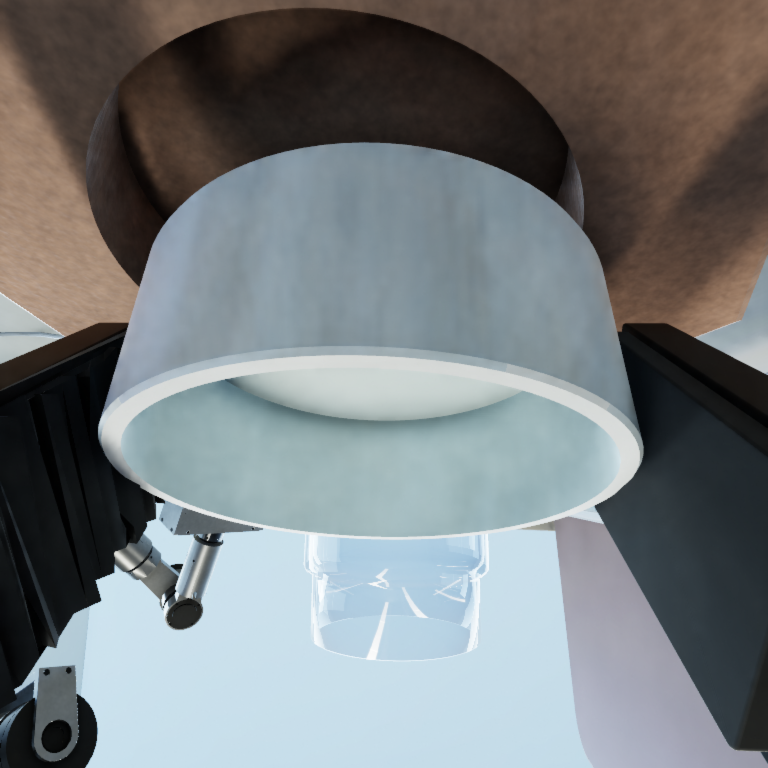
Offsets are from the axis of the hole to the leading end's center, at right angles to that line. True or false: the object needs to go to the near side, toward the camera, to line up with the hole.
True
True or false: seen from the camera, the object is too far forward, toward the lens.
False
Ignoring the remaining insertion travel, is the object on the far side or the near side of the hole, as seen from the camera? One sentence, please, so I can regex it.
It is on the far side.
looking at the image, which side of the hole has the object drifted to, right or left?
right
